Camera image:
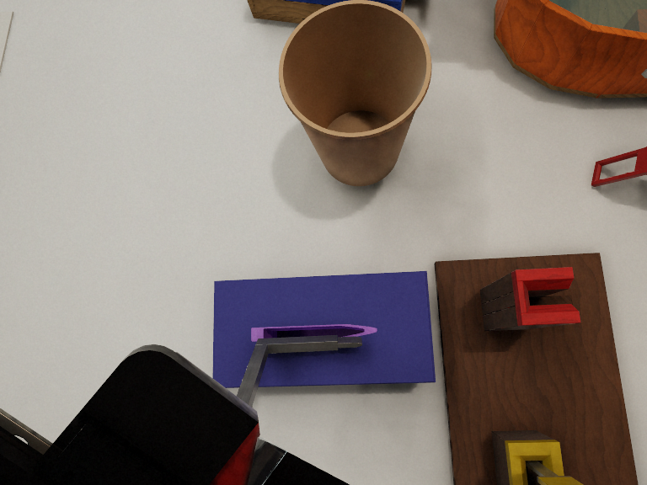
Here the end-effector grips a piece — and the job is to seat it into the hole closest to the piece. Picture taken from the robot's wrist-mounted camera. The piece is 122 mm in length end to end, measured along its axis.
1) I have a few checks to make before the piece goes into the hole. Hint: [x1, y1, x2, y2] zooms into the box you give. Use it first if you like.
[190, 155, 520, 485]
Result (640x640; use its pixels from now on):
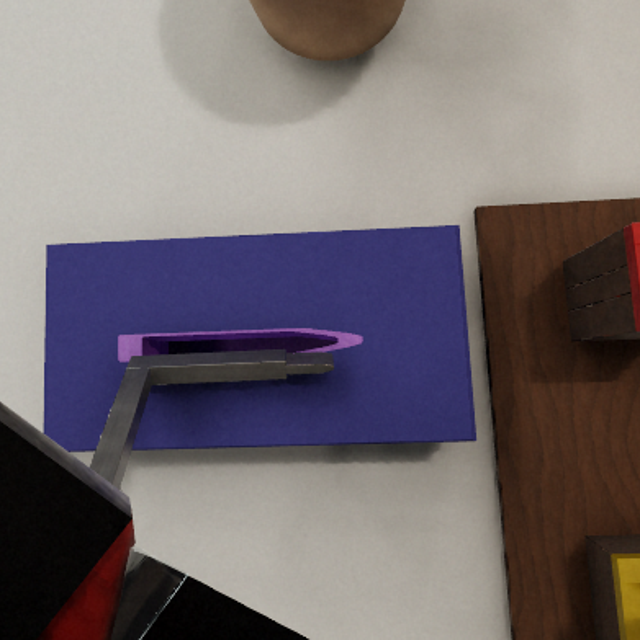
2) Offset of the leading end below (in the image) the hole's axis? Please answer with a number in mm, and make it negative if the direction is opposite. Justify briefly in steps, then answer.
Leading end at (231, 360), hole at (238, 344)
Gap along the axis ≈ 7.2 mm
Pushed straight in, it lands at (235, 360)
Its miss has a component of 16.5 px toward the bottom of the picture
Scale that way ≈ 3.9 px/mm
Offset = 16.5 / 3.9 = 4.2 mm
Answer: 4.2
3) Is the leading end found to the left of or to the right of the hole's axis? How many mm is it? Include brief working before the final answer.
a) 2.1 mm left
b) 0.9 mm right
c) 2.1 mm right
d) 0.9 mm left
Leading end at (231, 360), hole at (238, 344)
Gap along the axis ≈ 7.2 mm
Pushed straight in, it lands at (235, 360)
Its miss has a component of 3.5 px left
Scale that way ≈ 3.81 px/mm
Offset = 3.5 / 3.81 = 0.9 mm
Answer: d
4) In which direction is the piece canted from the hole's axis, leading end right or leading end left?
left
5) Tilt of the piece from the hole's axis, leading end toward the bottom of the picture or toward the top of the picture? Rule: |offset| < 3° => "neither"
up
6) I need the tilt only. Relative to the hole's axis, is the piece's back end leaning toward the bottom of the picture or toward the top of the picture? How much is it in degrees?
27° down
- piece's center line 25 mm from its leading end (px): (225, 409)
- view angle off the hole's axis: 7°
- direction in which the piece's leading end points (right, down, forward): [0.03, -0.25, 0.97]
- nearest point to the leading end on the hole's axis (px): (235, 343)
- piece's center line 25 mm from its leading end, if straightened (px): (217, 358)
